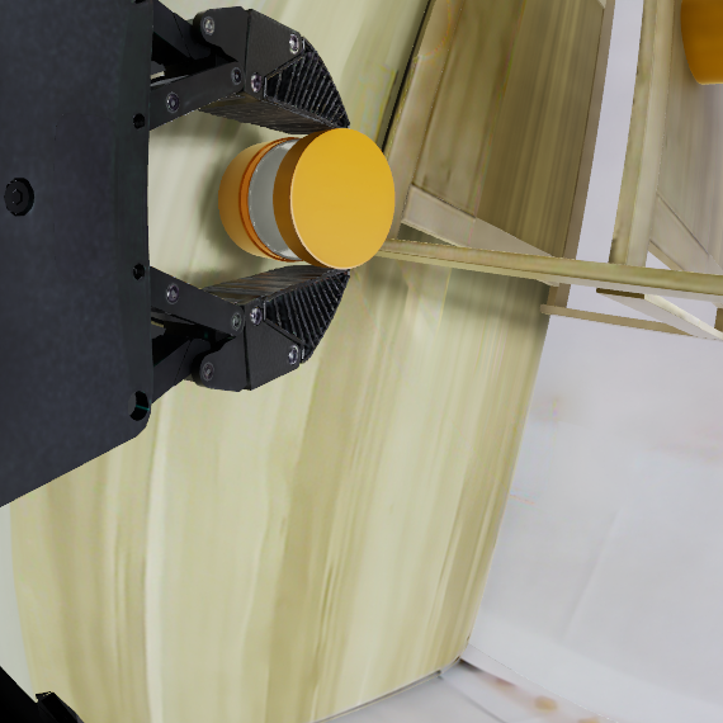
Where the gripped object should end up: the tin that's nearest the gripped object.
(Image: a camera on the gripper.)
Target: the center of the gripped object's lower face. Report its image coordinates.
(328, 198)
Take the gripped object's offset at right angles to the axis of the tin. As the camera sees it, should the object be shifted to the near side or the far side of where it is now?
the near side
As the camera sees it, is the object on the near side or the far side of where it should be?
the far side
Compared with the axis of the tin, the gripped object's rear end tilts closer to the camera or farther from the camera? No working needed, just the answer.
Farther
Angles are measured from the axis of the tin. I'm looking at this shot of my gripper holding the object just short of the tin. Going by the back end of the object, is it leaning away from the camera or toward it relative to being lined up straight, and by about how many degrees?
Away from the camera, 5.6°
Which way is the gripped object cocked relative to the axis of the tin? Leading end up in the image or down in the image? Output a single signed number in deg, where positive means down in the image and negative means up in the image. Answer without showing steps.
+0.6
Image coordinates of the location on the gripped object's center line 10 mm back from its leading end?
(345, 198)
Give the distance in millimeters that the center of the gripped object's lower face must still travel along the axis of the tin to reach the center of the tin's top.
16.5 mm
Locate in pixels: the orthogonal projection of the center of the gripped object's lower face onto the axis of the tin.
(324, 199)
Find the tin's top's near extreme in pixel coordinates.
(246, 200)
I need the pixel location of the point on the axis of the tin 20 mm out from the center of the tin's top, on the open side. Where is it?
(329, 199)
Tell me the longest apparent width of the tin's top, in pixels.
123
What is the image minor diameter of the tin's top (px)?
104
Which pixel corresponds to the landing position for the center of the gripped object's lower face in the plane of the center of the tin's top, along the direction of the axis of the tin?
(306, 199)
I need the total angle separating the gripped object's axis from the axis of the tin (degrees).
5.7
